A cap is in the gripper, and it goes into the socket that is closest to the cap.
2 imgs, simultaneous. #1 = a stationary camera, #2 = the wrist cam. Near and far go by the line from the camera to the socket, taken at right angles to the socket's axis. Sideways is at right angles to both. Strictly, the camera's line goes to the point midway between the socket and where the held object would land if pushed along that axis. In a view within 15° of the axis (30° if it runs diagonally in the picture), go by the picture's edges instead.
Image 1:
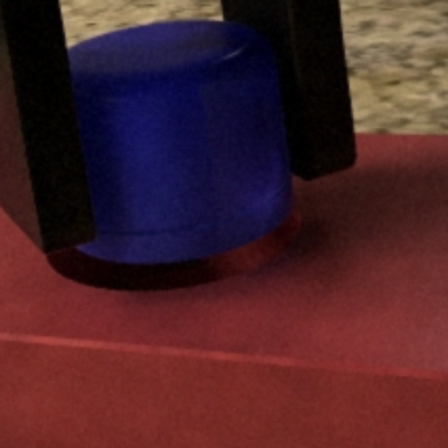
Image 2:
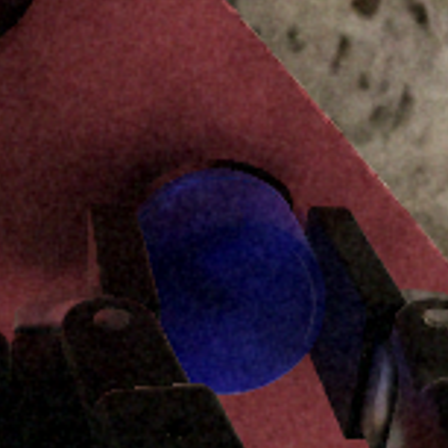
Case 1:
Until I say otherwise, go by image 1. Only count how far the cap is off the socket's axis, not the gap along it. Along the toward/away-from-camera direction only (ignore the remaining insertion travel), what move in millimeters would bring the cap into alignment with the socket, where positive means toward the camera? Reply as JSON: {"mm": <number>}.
{"mm": -1.3}
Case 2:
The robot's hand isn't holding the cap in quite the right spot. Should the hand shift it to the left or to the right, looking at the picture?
It should shift it to the left.
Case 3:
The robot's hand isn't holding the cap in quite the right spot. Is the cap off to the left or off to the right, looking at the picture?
It's off to the right.
